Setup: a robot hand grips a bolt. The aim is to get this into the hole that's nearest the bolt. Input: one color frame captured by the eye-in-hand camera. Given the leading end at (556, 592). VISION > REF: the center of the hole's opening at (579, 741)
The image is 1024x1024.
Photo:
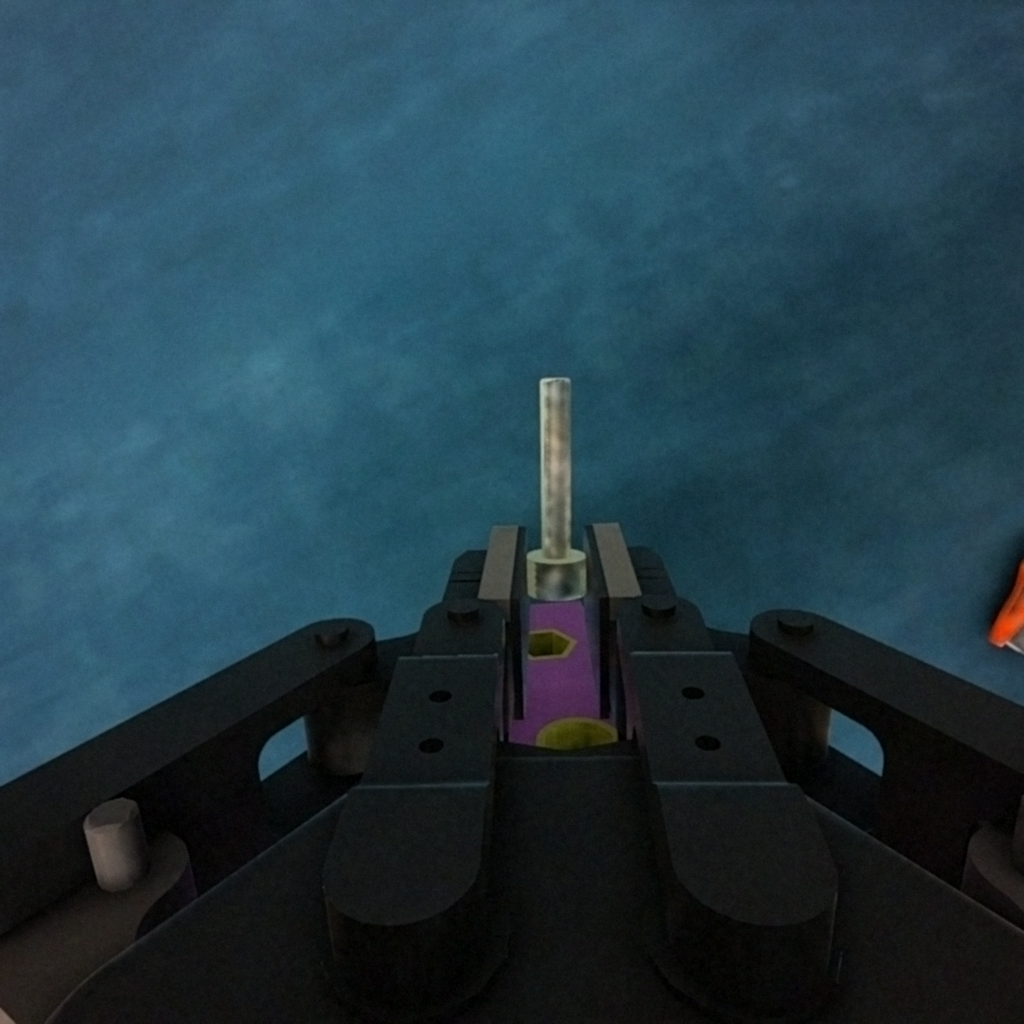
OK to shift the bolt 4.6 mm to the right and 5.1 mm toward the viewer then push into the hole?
Not yet. Tilt the bolt's tail end 6° toward the viewer, pivoting on its leading end. Then make that move, and guide it straight in.
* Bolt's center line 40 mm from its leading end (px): (555, 388)
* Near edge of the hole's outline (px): (580, 763)
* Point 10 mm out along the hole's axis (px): (579, 698)
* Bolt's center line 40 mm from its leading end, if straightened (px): (555, 390)
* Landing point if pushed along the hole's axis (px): (557, 727)
